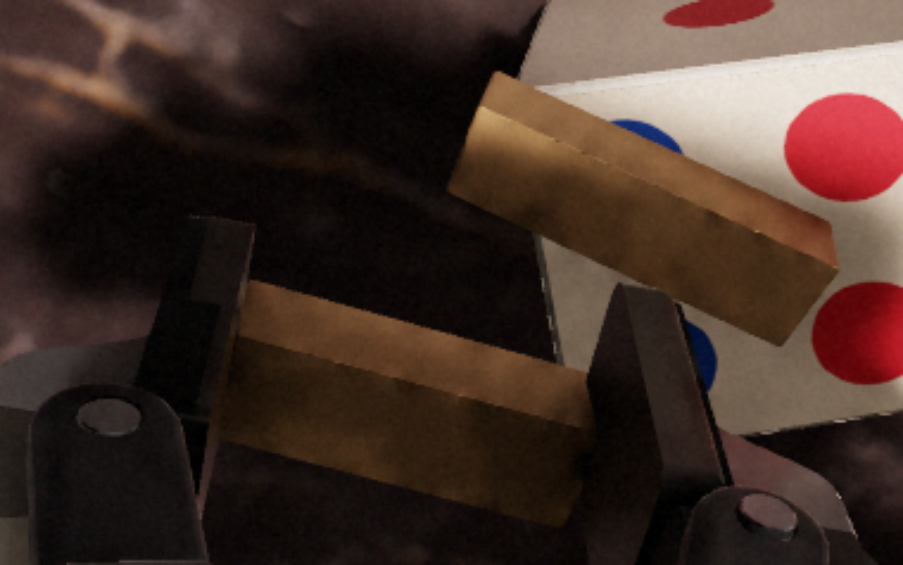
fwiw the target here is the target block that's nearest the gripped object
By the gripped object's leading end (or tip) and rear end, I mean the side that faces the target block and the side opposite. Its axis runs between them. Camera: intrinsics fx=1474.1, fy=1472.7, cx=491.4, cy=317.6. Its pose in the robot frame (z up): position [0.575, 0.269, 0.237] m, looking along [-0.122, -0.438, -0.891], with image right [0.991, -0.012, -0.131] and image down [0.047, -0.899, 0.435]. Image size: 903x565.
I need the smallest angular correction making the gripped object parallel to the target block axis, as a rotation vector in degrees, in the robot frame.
[1, -11, 0]
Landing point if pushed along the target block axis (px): [430, 313]
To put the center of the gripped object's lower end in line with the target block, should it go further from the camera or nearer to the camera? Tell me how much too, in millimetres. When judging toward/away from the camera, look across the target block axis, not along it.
Nearer, 17.6 mm
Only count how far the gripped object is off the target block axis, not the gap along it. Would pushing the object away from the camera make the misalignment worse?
Yes
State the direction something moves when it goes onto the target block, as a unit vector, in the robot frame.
[0.00, 0.00, -1.00]
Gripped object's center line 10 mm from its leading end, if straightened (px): [390, 415]
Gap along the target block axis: 15.9 mm
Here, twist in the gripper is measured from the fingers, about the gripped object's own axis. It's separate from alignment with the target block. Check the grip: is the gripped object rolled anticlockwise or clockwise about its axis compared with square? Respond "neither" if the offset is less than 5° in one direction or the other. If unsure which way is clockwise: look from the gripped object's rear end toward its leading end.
Clockwise
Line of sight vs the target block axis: 23°
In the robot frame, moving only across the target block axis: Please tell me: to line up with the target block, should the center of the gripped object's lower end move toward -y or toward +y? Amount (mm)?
+y, 12.1 mm
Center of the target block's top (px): [639, 232]
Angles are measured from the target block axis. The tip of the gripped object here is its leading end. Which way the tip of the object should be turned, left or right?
It should be turned to the right.
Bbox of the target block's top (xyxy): [451, 116, 835, 342]
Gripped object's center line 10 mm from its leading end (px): [407, 413]
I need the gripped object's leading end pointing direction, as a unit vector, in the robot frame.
[-0.19, -0.02, -0.98]
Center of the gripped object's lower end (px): [406, 372]
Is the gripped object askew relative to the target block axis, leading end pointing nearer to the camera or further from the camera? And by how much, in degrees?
Further, 4°
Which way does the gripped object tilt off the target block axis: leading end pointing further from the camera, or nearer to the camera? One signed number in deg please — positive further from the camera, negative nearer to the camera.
4
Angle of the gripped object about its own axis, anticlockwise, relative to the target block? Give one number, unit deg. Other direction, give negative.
4
